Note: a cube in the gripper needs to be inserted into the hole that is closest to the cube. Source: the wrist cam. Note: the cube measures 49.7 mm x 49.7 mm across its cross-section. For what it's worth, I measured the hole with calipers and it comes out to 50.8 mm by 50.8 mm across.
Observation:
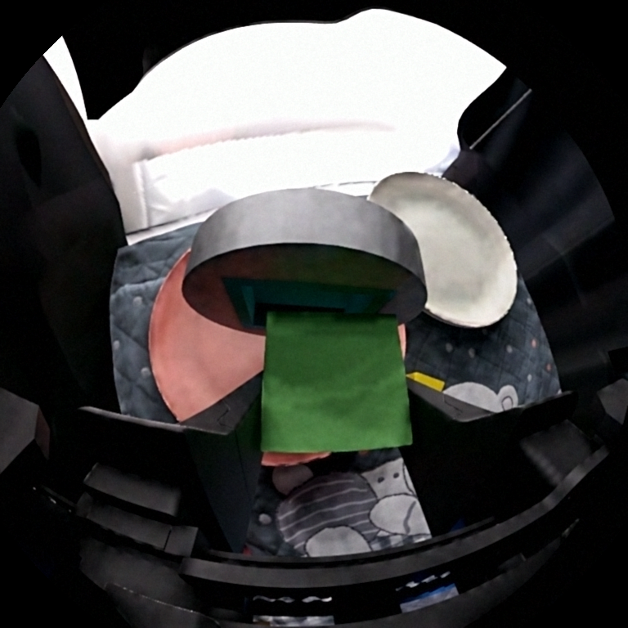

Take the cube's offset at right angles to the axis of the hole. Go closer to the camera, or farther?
Closer.
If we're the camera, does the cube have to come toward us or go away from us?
toward us
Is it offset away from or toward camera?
Away
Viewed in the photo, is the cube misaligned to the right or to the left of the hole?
Right
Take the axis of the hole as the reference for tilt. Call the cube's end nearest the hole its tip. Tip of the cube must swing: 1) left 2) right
2
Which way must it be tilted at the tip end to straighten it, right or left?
right
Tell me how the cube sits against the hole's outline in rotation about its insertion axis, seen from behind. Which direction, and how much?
Counterclockwise, 3 degrees
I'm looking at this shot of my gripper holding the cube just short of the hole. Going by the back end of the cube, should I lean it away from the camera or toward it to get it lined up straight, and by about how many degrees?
Away from the camera, 9°
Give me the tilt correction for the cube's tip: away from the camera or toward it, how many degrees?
Toward the camera, 9°
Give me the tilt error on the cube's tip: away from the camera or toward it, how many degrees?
Away from the camera, 9°
